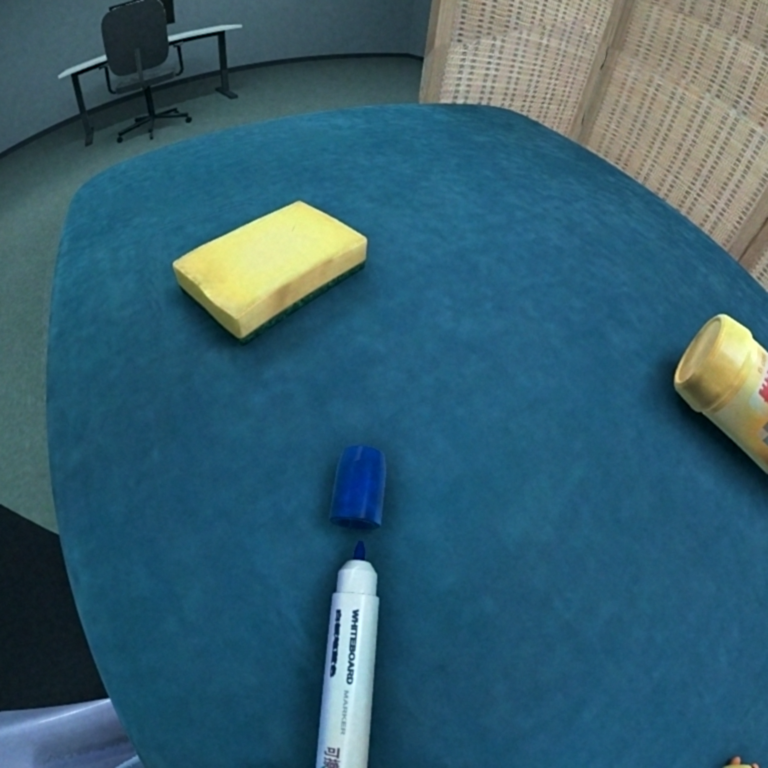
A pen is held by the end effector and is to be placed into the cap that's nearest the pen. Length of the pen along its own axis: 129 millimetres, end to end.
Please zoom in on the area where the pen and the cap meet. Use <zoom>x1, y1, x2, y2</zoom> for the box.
<zoom>290, 490, 430, 630</zoom>
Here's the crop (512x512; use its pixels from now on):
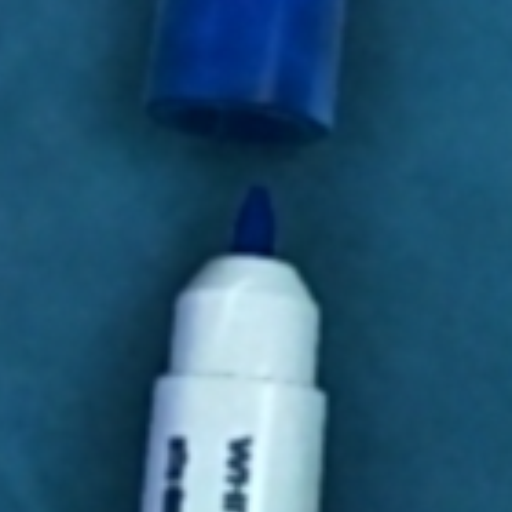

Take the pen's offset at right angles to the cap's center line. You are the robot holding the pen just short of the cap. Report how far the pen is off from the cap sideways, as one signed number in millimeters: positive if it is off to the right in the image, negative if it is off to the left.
+3.0 mm

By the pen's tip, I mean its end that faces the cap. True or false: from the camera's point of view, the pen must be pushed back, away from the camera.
True

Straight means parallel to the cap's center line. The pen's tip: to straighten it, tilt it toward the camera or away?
Toward, by 6°.

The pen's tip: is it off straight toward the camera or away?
Away, by 6°.
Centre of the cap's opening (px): [235, 125]
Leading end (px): [258, 188]
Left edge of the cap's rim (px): [168, 116]
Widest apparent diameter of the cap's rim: 136 px
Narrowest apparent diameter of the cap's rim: 31 px
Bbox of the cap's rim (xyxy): [168, 107, 303, 142]
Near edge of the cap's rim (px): [237, 109]
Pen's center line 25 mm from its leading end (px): [236, 439]
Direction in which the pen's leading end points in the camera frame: [0.06, -0.76, 0.65]
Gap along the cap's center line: 7.1 mm
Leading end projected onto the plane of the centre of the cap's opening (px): [266, 119]
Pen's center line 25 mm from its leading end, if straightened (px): [228, 440]
